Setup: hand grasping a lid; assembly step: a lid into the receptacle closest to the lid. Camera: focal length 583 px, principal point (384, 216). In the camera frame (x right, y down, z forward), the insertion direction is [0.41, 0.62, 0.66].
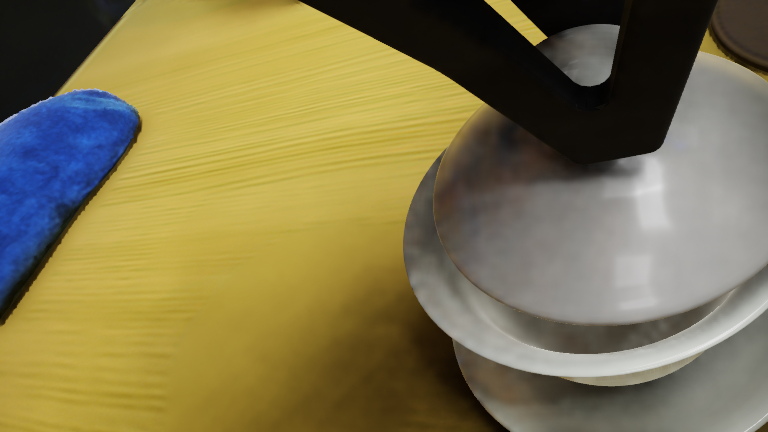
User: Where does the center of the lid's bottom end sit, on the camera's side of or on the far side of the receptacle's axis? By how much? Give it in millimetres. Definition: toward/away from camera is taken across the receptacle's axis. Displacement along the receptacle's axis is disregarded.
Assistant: 1.1 mm to the camera's side
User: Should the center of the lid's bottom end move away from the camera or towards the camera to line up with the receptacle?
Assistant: away
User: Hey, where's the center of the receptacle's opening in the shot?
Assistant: (579, 195)
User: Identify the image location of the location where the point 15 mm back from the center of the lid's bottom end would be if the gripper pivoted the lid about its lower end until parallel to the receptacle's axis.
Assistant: (586, 119)
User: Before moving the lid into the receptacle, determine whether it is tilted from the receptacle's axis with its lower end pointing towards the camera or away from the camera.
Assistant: away
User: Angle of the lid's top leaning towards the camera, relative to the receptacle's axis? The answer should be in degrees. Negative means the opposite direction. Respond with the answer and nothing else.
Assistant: +3
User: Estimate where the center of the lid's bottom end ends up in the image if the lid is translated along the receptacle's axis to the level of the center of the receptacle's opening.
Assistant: (604, 193)
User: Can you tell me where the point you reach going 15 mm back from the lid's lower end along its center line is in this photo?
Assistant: (588, 121)
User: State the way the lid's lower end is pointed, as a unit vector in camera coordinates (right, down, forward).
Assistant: [0.40, 0.58, 0.71]
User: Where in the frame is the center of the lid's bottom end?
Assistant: (599, 170)
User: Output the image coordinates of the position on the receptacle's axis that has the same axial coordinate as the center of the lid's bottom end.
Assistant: (573, 173)
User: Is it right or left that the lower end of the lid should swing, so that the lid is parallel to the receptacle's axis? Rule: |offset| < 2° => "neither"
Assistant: neither
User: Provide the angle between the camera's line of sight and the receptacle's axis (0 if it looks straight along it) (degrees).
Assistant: 42
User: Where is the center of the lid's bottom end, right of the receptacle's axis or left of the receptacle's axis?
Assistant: right
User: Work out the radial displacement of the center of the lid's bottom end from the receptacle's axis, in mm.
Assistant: 5.4
